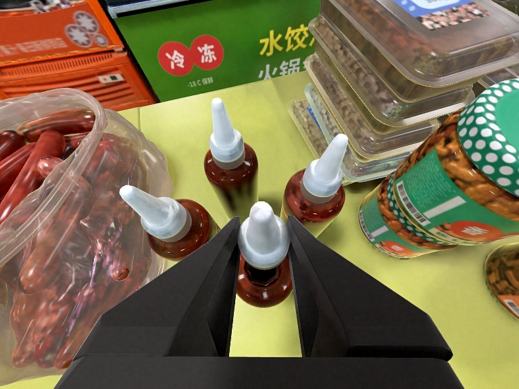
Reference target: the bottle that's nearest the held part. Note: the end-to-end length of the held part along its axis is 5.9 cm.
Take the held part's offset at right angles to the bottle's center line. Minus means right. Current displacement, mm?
-1.4 mm

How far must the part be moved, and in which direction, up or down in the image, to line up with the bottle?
10.4 mm down
